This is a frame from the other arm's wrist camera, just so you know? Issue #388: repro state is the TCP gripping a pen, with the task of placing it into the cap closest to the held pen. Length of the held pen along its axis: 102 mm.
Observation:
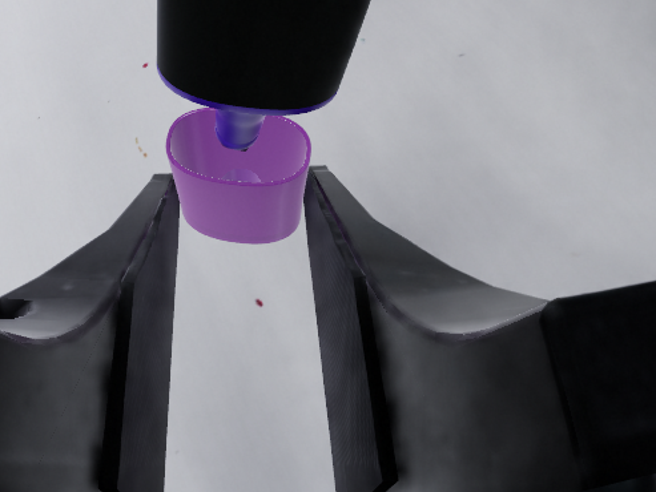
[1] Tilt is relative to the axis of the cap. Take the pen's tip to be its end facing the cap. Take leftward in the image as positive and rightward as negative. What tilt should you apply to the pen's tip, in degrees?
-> -6.8°
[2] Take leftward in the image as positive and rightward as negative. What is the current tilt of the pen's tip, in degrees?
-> 6.8°
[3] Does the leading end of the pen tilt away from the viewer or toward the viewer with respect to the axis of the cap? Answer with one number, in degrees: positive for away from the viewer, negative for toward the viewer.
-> 1.1
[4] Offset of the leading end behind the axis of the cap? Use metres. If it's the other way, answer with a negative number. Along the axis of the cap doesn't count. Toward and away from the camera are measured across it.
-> -0.0018
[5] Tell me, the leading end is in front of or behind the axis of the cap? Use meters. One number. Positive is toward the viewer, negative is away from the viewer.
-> 0.0018
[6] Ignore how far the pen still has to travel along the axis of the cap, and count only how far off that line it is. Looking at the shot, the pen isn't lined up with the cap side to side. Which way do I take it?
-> Right
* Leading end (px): (234, 148)
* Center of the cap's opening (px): (238, 144)
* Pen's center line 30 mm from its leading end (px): (252, 49)
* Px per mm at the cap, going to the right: 5.4
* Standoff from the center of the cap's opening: 0.0021 m
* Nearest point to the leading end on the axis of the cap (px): (237, 139)
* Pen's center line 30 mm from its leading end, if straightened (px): (227, 46)
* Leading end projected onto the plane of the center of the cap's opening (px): (234, 153)
